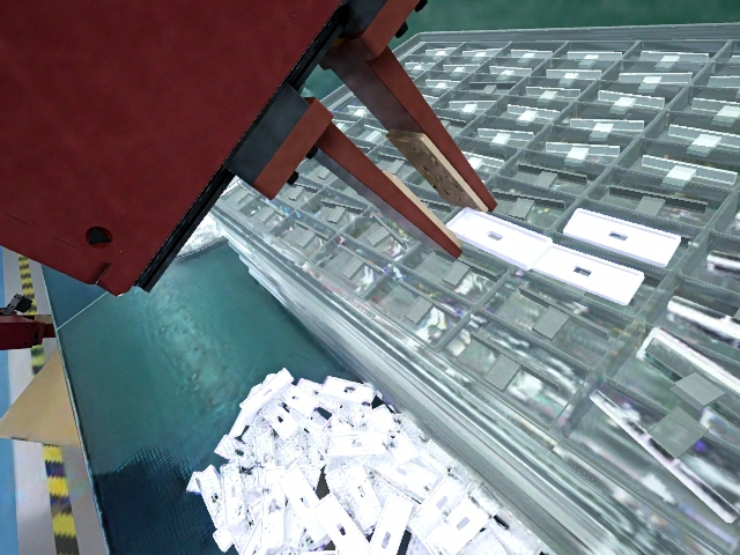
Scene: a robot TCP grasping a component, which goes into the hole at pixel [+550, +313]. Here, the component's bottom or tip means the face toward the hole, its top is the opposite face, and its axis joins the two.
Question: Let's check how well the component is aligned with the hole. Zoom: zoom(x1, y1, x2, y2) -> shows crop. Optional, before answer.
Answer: zoom(330, 110, 740, 520)
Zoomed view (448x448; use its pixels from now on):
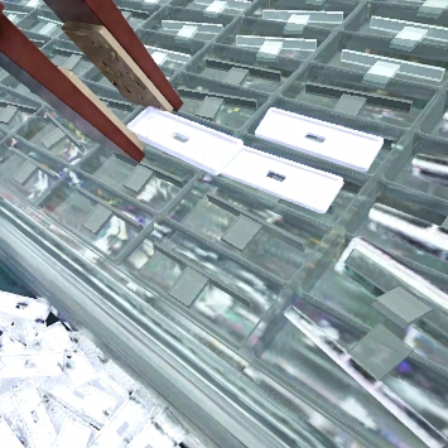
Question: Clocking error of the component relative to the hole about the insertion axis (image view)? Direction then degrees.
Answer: CW 5.2 deg
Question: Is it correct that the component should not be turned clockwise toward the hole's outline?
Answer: Yes
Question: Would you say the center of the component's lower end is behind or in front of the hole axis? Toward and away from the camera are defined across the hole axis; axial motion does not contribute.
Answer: Behind
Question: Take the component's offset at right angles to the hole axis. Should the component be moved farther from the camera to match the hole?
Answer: No
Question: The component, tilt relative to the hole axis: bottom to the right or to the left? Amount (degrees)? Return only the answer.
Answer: Right, 5.8°
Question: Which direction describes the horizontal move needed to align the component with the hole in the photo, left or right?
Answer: Right
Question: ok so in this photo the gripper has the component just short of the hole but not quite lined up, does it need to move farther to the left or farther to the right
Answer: farther to the right
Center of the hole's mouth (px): (240, 221)
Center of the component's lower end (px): (180, 141)
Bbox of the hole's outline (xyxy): [165, 174, 329, 282]
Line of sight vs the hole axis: 36.4°
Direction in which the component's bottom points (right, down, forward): [0.42, 0.64, 0.65]
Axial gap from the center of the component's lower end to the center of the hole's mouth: 24.5 mm
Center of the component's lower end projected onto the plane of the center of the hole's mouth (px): (188, 193)
